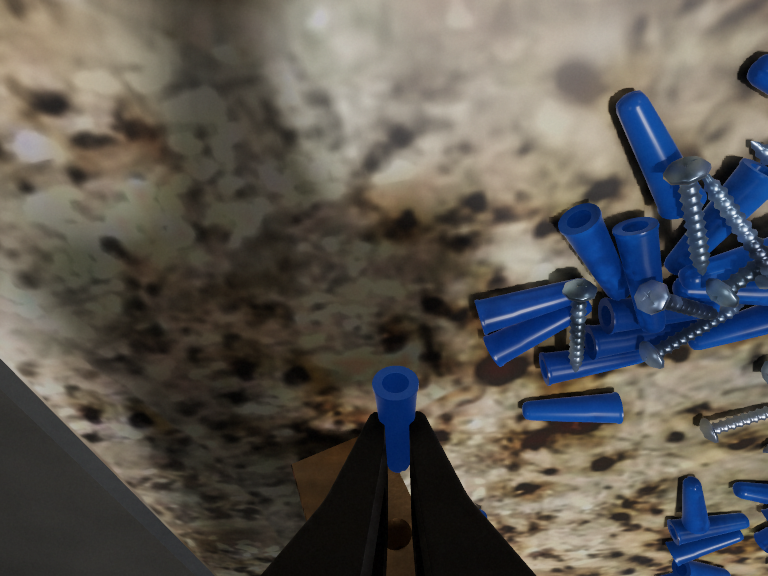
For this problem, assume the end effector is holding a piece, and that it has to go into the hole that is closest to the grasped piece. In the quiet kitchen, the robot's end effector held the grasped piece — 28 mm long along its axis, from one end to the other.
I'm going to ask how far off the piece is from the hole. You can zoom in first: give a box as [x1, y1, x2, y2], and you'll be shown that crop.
[320, 346, 550, 576]
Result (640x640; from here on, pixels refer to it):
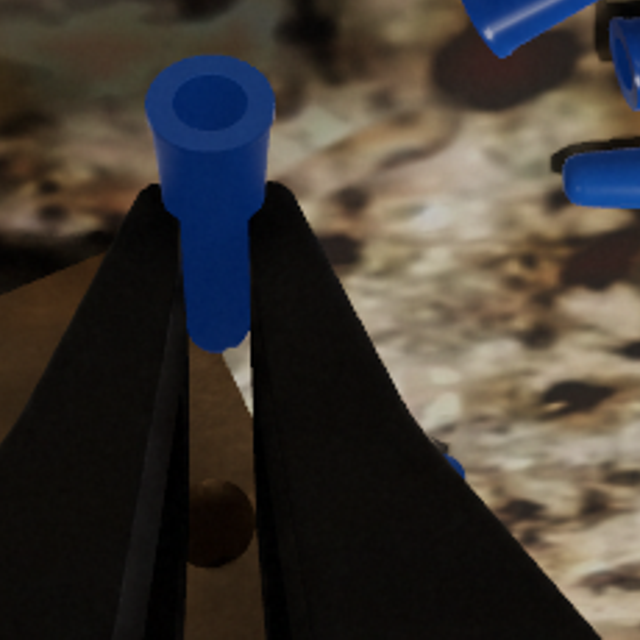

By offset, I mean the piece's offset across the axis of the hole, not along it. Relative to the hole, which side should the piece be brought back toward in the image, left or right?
Left

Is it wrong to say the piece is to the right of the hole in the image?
No

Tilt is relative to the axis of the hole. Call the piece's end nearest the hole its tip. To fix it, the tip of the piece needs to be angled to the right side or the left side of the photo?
It needs to be angled to the right side.
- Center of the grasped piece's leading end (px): x=218, y=331
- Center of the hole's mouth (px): x=211, y=522
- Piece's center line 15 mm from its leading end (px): x=214, y=217
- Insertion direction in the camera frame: [0.13, 0.78, 0.61]
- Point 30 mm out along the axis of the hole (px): x=172, y=354
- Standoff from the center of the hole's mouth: 32.7 mm
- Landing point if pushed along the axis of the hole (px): x=254, y=517
